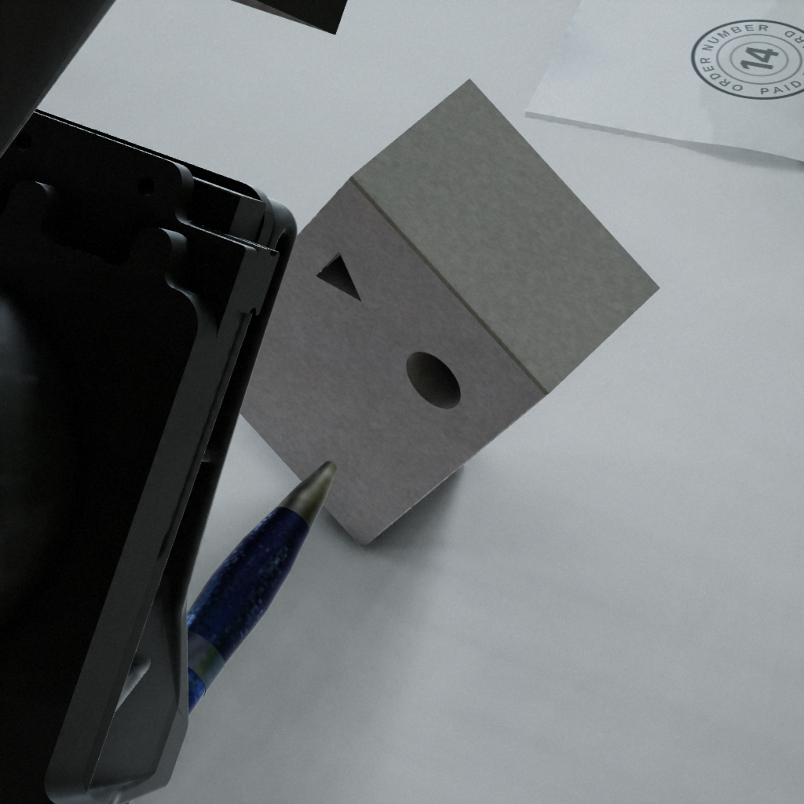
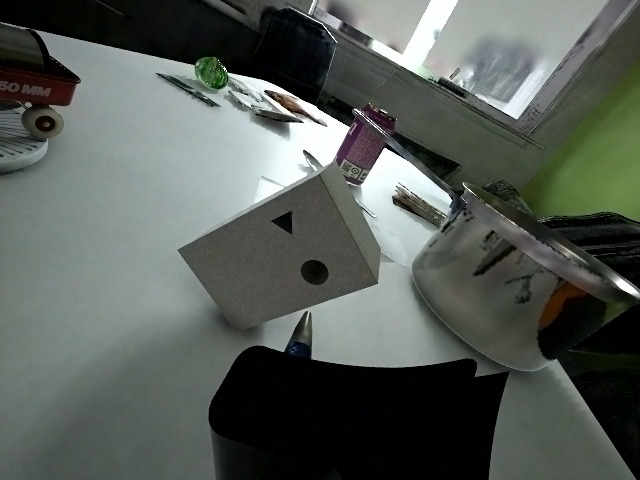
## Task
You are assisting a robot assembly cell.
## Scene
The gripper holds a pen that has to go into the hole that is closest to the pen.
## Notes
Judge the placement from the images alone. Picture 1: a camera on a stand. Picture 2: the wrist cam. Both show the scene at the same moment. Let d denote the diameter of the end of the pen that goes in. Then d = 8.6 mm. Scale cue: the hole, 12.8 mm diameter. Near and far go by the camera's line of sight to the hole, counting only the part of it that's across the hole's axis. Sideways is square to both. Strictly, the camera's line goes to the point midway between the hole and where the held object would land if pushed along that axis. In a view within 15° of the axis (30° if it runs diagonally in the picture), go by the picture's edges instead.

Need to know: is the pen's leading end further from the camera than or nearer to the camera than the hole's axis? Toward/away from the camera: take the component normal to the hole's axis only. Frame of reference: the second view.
Nearer
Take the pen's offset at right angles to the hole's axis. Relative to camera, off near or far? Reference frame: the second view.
Near
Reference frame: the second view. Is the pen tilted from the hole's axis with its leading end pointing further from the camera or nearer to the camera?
Nearer
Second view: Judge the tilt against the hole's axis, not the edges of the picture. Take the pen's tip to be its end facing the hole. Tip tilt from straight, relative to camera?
7° toward the camera.
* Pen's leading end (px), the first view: [331, 465]
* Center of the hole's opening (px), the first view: [433, 380]
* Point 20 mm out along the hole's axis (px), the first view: [367, 440]
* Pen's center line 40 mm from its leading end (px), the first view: [213, 628]
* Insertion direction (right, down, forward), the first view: [0.61, -0.56, 0.56]
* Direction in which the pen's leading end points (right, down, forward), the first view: [0.49, -0.69, 0.54]
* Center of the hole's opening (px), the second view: [314, 272]
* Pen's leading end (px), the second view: [307, 313]
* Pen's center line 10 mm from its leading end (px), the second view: [301, 338]
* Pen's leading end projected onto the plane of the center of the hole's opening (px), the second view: [328, 265]
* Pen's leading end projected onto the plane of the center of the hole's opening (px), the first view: [447, 360]
